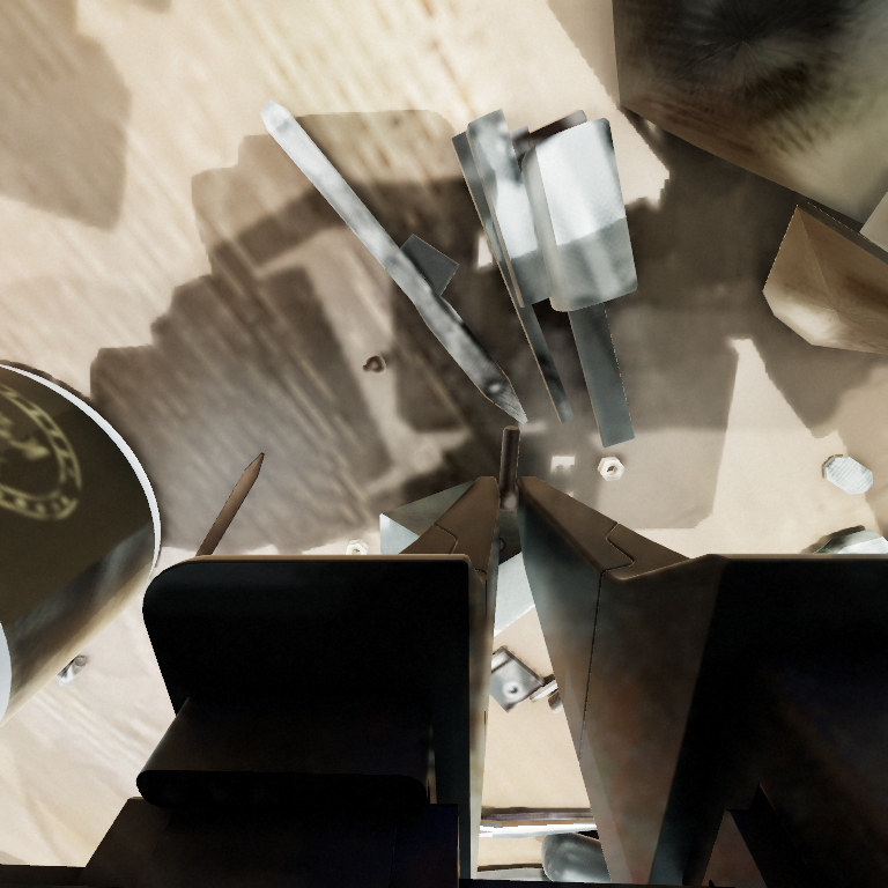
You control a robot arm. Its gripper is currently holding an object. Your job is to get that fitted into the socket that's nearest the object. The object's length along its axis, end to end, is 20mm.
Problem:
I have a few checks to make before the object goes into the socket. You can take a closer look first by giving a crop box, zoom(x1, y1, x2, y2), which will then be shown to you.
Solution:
zoom(430, 390, 640, 600)
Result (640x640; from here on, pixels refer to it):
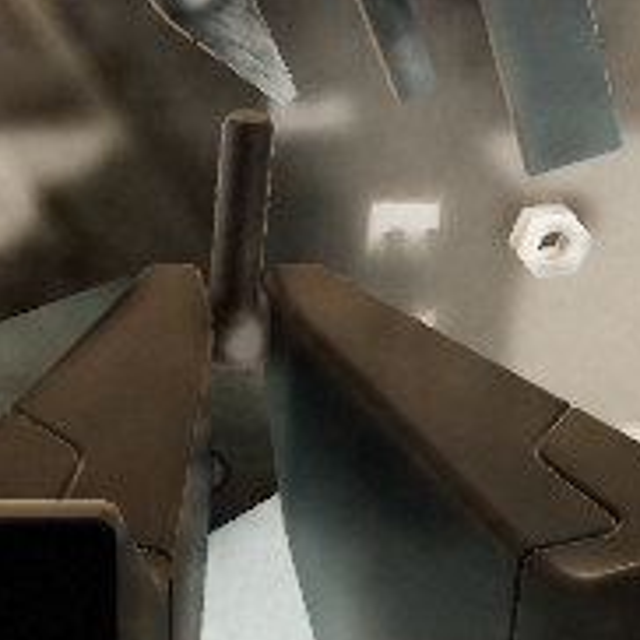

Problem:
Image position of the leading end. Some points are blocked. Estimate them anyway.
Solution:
[229, 351]

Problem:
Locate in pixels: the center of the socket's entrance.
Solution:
[174, 467]

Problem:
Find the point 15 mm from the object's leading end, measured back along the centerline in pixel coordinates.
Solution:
[244, 179]

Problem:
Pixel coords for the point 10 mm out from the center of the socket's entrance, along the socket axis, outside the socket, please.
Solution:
[182, 356]

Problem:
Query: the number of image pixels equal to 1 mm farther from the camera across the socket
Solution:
6.5

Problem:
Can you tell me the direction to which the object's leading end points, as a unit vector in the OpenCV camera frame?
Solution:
[-0.03, 0.94, 0.35]

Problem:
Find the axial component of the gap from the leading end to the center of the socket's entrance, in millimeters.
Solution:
8.9

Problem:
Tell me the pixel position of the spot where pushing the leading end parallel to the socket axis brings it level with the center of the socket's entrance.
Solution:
[221, 448]

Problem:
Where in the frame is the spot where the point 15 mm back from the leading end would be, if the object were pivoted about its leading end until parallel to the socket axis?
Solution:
[244, 177]

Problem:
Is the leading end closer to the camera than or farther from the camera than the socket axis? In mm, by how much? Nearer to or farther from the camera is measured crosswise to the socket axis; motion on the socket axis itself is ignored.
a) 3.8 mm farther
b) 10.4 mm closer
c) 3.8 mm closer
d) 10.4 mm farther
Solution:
a

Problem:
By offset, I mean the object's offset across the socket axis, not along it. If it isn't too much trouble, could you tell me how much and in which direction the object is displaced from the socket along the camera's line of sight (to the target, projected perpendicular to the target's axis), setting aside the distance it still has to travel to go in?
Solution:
3.8 mm away from the camera

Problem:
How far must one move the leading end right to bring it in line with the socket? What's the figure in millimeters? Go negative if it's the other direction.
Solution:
-3.7

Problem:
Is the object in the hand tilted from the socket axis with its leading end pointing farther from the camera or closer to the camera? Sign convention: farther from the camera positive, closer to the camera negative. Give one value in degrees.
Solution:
2
